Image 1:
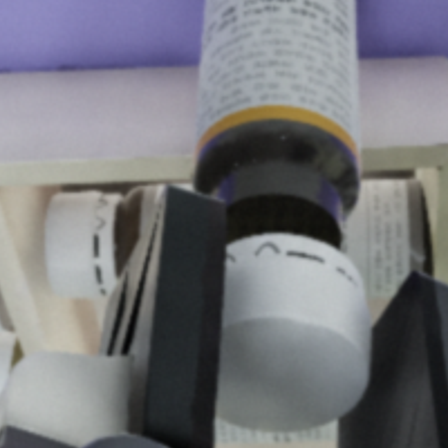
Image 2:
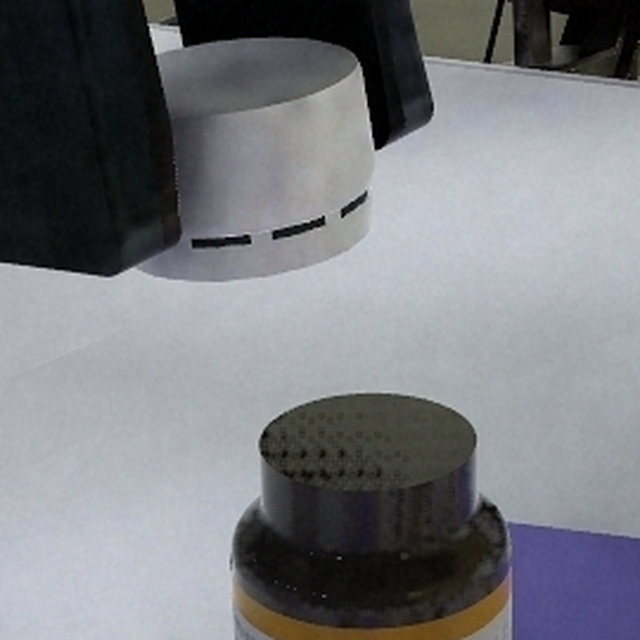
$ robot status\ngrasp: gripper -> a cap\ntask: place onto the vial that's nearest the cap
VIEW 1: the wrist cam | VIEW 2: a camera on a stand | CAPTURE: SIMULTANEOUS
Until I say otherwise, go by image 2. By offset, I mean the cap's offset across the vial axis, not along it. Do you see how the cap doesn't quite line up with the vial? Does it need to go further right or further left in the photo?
It needs to go further right.

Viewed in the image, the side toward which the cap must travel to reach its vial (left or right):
Right

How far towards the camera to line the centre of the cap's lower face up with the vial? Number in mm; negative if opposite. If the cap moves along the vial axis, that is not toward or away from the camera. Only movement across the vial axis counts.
3.5

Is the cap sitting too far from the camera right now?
Yes

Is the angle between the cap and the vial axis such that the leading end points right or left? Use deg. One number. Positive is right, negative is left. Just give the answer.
4.2

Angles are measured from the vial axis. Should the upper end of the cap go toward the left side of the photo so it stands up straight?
No

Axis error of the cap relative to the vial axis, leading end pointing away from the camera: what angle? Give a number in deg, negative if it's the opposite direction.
-0.8
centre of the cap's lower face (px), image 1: [279, 293]
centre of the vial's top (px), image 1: [275, 239]
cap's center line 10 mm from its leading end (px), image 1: [277, 355]
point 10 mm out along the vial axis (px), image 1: [274, 296]
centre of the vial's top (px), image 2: [367, 439]
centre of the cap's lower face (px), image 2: [247, 234]
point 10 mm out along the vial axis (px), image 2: [364, 329]
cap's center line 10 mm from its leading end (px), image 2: [231, 116]
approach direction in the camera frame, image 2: [0.04, 0.90, 0.44]
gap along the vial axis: 17.3 mm
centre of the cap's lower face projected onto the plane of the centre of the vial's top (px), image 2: [259, 426]
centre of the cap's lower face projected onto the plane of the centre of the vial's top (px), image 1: [281, 190]

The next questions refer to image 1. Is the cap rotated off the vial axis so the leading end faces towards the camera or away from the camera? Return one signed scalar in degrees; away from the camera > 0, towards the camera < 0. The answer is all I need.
4.2
